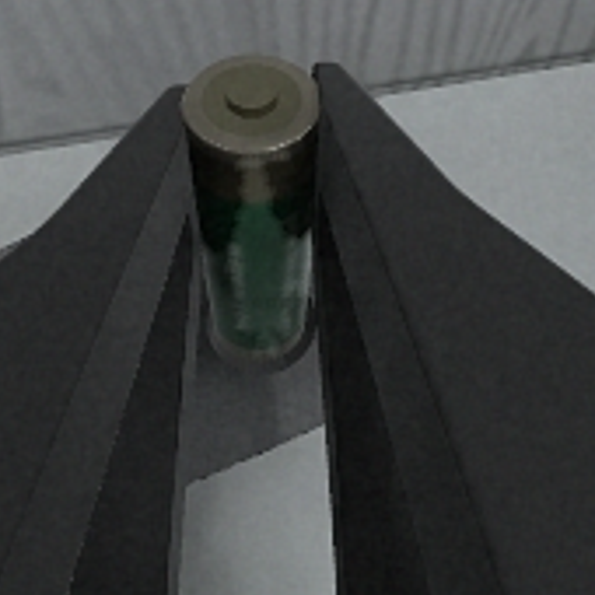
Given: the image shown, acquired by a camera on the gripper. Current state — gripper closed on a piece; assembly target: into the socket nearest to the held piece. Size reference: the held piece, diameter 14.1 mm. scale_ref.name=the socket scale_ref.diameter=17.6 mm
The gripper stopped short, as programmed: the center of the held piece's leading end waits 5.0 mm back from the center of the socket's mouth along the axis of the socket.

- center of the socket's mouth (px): [261, 321]
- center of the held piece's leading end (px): [259, 321]
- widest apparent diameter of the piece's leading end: 91 px
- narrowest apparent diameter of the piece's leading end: 80 px
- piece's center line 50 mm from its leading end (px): [251, 91]
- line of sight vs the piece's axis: 26°
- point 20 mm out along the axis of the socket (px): [262, 326]
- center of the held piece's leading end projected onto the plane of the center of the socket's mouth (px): [258, 320]
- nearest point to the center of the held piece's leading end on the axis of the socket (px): [261, 322]
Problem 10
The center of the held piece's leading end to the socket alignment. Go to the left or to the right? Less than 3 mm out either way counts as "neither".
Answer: neither
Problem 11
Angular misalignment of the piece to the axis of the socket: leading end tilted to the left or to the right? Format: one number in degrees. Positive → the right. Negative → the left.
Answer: 1
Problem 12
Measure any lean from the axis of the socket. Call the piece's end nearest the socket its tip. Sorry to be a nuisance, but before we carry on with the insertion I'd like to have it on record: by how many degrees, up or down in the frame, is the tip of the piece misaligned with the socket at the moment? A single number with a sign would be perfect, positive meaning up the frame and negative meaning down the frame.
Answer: -28°
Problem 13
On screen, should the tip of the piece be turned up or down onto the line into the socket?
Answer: up
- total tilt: 28°
